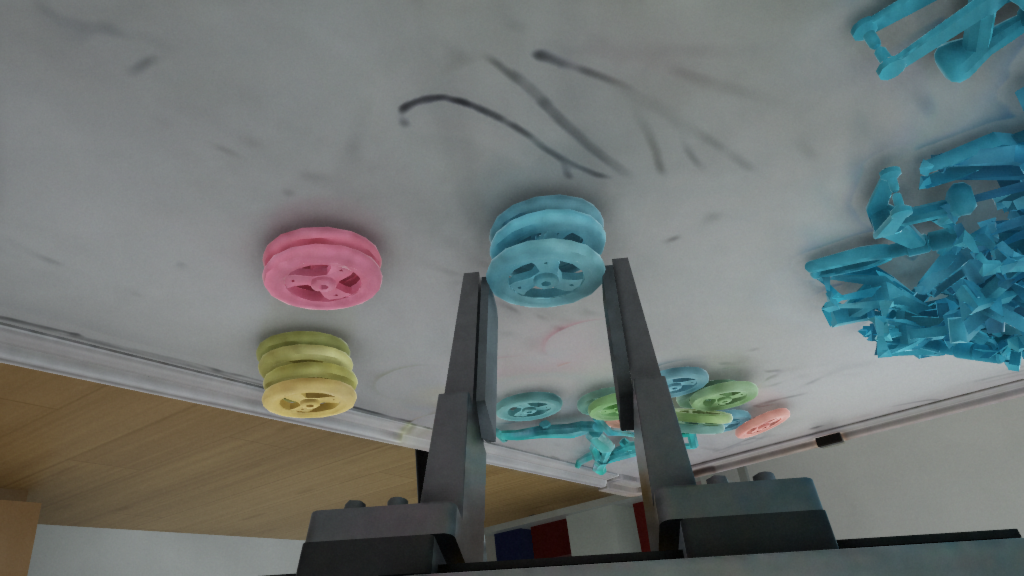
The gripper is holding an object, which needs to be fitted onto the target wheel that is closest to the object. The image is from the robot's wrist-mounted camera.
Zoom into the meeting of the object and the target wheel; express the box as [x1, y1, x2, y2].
[450, 90, 690, 330]
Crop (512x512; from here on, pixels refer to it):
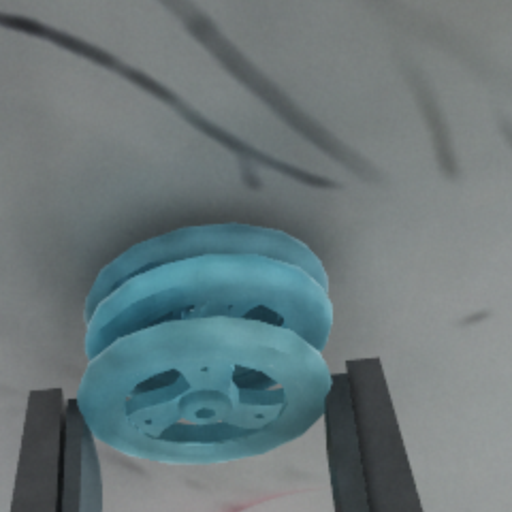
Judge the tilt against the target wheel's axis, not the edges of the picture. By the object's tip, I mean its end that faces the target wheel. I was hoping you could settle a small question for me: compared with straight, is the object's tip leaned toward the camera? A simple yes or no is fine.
No
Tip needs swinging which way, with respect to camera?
Toward the camera.
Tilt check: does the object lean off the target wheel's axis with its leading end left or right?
Right
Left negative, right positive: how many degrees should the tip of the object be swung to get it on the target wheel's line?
-4°
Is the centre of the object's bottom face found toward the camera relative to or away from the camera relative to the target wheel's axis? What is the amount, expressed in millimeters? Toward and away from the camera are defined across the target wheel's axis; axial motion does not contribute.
Away, 0.5 mm
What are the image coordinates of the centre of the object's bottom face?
[202, 377]
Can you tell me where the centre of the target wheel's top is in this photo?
[211, 351]
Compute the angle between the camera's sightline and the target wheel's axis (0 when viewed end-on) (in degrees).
60°
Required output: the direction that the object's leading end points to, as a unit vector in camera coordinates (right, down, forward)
[-0.04, -0.87, 0.49]
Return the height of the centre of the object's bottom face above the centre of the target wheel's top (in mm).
3.1 mm
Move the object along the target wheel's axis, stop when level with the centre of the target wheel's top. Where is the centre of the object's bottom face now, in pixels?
[199, 355]
